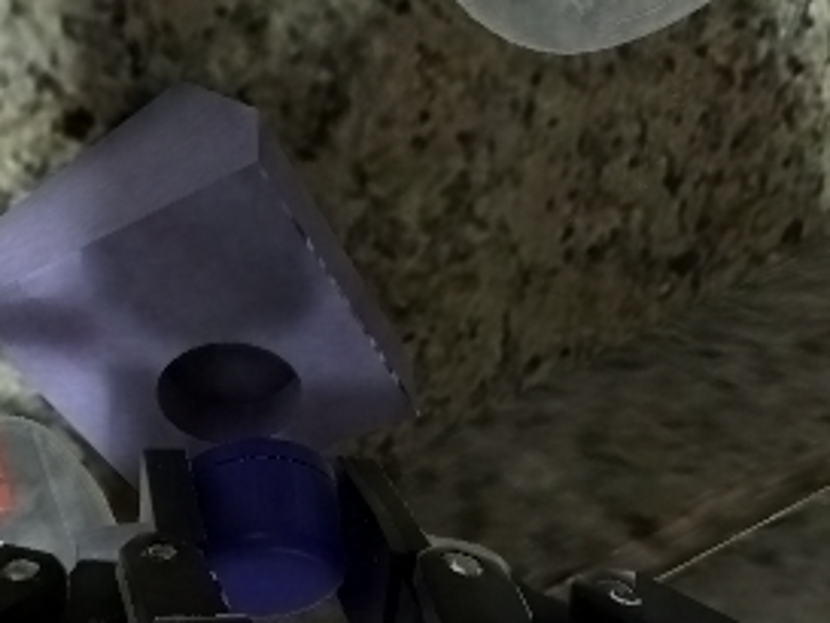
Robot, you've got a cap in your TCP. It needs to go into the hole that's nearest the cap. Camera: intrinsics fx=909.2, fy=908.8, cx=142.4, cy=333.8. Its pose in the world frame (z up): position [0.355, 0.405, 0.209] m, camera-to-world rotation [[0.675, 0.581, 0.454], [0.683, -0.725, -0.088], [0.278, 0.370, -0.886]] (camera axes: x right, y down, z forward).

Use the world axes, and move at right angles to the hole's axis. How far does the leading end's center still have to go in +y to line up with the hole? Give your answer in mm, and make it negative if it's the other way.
-8.7
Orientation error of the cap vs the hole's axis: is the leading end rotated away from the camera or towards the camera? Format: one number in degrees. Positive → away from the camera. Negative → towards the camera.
-4
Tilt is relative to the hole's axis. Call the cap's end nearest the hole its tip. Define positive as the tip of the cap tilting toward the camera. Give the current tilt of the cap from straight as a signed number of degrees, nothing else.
4
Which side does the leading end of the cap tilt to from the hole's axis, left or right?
left
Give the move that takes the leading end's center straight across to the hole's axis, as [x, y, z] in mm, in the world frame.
[4.0, -8.7, -4.8]
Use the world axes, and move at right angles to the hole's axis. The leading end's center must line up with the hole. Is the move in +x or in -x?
+x
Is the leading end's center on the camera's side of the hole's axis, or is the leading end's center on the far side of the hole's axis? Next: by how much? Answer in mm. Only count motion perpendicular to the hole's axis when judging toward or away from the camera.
9.4 mm to the camera's side
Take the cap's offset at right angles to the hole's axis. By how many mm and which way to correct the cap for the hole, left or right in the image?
5.2 mm left
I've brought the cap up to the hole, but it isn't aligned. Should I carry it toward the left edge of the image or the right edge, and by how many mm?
The left edge, 5.2 mm
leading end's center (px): (255, 484)
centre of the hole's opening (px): (229, 396)
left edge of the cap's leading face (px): (176, 487)
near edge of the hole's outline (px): (228, 342)
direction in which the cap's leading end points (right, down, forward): [0.01, -0.72, 0.69]
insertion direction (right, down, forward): [0.08, -0.67, 0.74]
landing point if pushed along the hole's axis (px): (253, 365)
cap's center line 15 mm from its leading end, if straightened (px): (255, 553)
